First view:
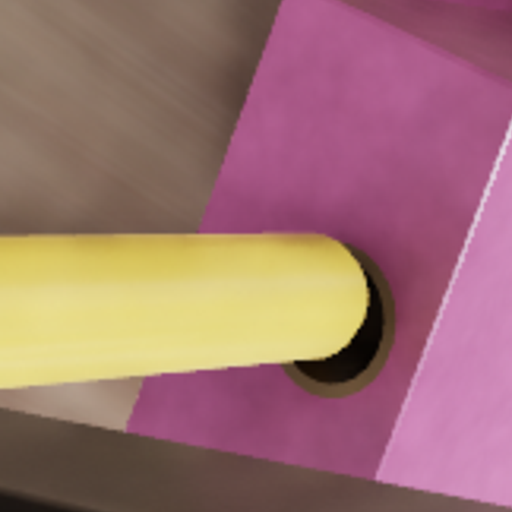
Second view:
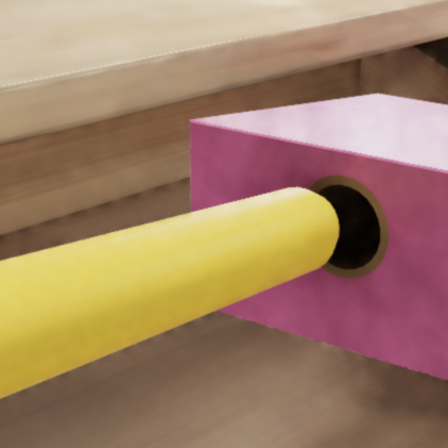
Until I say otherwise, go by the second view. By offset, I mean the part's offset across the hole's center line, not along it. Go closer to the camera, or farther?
Closer.
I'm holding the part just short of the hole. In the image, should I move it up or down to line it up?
down
